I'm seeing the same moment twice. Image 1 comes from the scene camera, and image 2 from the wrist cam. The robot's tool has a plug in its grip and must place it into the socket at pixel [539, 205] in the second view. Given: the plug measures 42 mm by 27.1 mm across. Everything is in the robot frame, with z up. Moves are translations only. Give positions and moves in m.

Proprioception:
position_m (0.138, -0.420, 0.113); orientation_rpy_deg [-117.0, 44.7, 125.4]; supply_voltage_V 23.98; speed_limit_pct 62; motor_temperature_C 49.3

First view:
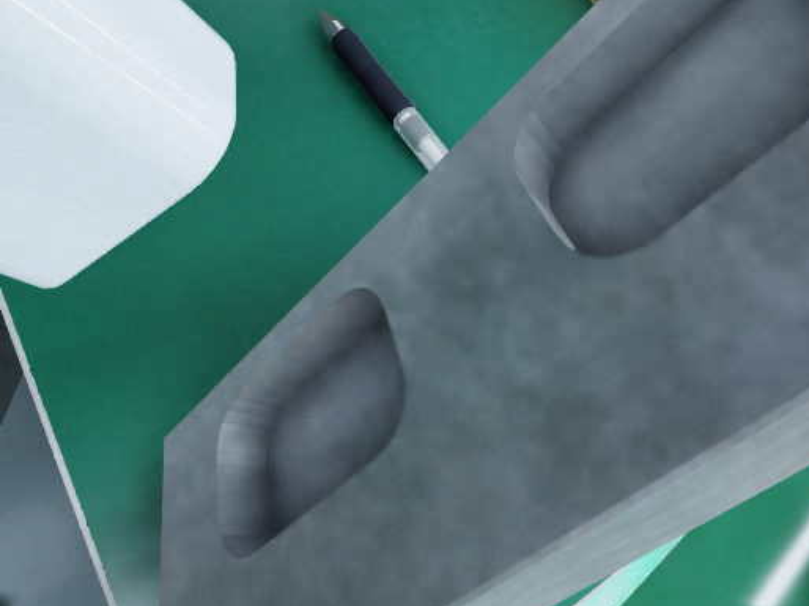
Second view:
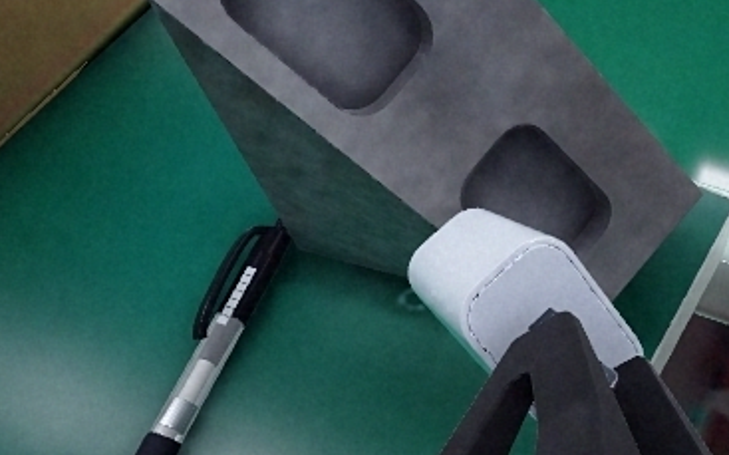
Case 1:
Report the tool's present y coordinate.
-0.420 m
